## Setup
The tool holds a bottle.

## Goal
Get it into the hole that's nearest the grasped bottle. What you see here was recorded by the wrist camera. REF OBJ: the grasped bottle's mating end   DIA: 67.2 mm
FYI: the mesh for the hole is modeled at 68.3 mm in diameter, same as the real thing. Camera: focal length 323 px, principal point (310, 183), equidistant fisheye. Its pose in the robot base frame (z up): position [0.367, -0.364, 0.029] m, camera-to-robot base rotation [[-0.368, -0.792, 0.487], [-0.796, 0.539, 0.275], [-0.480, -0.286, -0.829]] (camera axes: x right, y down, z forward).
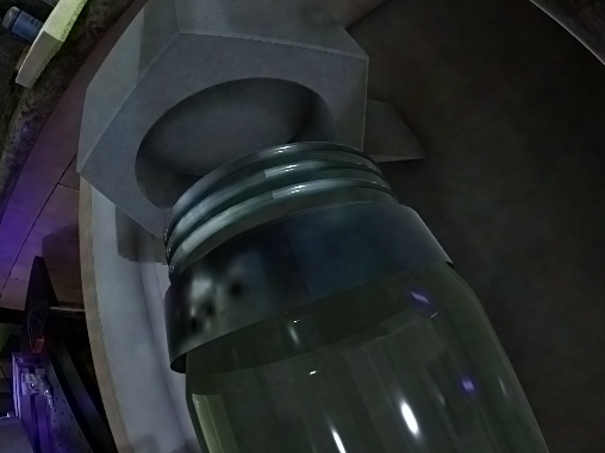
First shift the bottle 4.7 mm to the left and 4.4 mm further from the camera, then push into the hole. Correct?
No. Swing the bottle's tail end 3.7 degrees further from the camera, pivoting on its leading end. Then make that move, and push it straight in.
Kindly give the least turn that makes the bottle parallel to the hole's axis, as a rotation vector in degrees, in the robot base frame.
[0, -4, -1]
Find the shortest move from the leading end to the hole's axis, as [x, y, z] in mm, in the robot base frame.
[0.0, 6.2, -1.6]
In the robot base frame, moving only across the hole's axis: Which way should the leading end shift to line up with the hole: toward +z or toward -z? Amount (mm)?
1.6 mm -z
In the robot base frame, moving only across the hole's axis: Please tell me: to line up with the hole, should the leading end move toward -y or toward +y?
+y
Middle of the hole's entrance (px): (240, 163)
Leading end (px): (277, 222)
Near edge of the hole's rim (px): (212, 85)
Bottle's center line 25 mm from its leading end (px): (308, 307)
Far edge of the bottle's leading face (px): (290, 261)
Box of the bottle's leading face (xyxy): [162, 139, 380, 272]
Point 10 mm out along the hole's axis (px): (248, 188)
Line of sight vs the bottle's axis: 61.3 degrees
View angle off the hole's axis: 53.1 degrees
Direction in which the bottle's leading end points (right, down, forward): [-0.34, -0.77, 0.55]
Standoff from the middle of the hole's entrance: 26.4 mm
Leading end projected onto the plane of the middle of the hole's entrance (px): (251, 151)
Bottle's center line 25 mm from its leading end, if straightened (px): (311, 307)
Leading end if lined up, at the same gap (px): (264, 234)
